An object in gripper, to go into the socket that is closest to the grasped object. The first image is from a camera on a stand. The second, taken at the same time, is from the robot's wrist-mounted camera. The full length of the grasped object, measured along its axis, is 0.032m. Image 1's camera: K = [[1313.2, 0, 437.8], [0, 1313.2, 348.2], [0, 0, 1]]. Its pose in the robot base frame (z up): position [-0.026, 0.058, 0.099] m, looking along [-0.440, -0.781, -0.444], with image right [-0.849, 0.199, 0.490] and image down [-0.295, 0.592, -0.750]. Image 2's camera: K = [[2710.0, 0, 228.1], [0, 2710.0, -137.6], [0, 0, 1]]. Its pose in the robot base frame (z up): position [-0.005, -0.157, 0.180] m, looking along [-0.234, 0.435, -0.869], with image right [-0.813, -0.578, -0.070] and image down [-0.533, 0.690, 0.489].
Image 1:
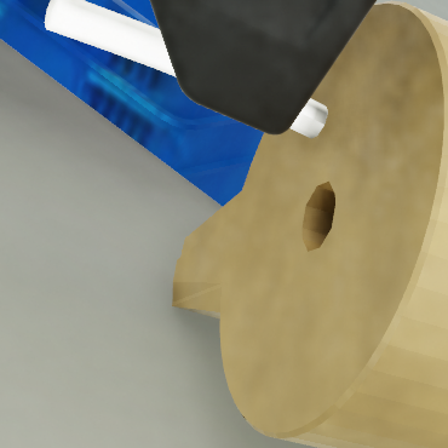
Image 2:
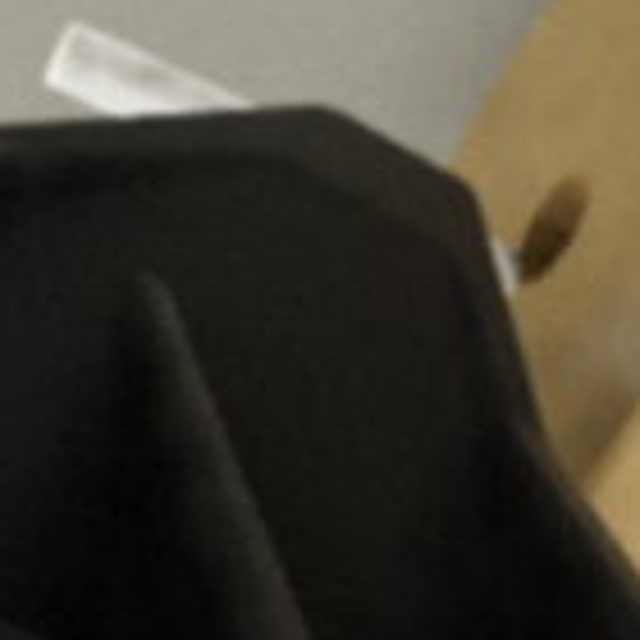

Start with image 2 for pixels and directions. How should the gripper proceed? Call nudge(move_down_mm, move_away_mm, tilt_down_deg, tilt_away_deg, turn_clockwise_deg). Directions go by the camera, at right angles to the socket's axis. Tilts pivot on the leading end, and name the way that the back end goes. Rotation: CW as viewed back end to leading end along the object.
nudge(-4.5, 9.7, 1, 3, 0)
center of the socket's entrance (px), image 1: (318, 216)
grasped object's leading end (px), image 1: (320, 122)
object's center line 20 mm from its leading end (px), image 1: (156, 53)
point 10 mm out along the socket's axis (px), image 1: (241, 191)
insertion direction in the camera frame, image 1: [0.82, 0.23, 0.52]
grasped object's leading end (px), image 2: (504, 282)
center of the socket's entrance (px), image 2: (552, 227)
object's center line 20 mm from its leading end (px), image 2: (227, 137)
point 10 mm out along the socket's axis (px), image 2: (422, 160)
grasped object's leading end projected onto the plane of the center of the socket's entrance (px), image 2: (570, 315)
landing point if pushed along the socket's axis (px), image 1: (357, 136)
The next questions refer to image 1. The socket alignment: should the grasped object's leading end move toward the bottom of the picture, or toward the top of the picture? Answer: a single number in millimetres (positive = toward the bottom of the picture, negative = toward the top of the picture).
10
